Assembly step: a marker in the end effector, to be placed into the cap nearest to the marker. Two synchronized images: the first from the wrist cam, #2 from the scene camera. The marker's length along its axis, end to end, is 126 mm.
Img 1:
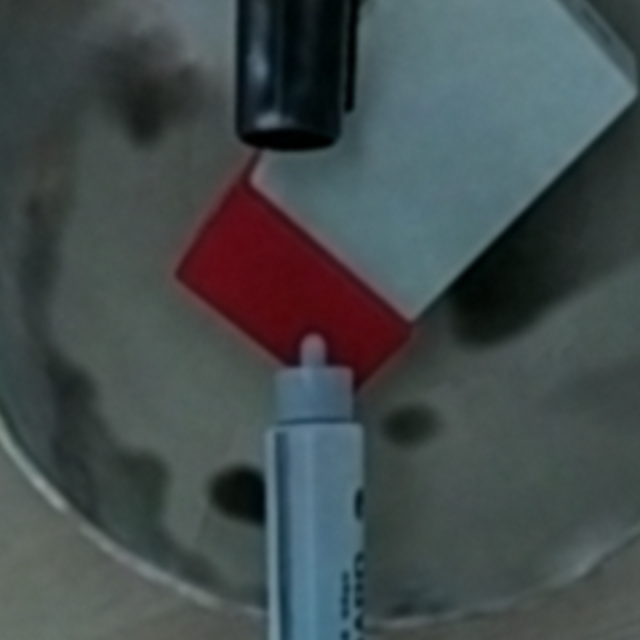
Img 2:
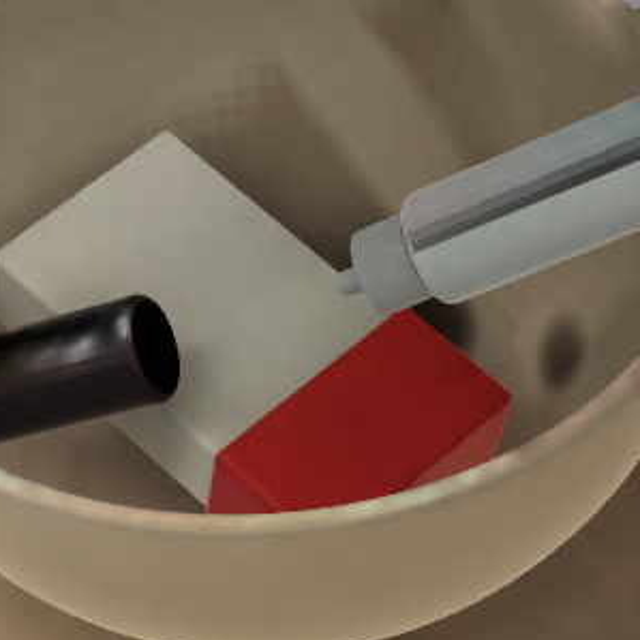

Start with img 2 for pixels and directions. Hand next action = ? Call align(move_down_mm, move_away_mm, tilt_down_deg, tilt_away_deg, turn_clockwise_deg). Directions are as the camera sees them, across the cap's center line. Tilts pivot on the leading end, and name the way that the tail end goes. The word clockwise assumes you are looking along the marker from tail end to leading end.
align(1.4, -4.5, 7, 2, 0)
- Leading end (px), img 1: [313, 334]
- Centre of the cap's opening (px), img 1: [288, 141]
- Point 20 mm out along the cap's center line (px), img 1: [284, 298]
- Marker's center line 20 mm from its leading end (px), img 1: [315, 472]
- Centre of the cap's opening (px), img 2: [156, 346]
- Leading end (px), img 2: [337, 287]
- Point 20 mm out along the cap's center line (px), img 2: [294, 310]
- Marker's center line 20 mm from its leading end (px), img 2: [476, 230]
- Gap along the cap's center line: 24.8 mm
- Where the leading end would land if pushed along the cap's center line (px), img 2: [167, 333]
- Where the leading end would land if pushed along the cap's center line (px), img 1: [319, 144]
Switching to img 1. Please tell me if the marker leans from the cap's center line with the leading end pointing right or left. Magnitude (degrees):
3° left
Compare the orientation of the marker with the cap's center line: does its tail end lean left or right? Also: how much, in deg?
3° right
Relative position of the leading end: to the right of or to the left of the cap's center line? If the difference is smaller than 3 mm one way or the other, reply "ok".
Right
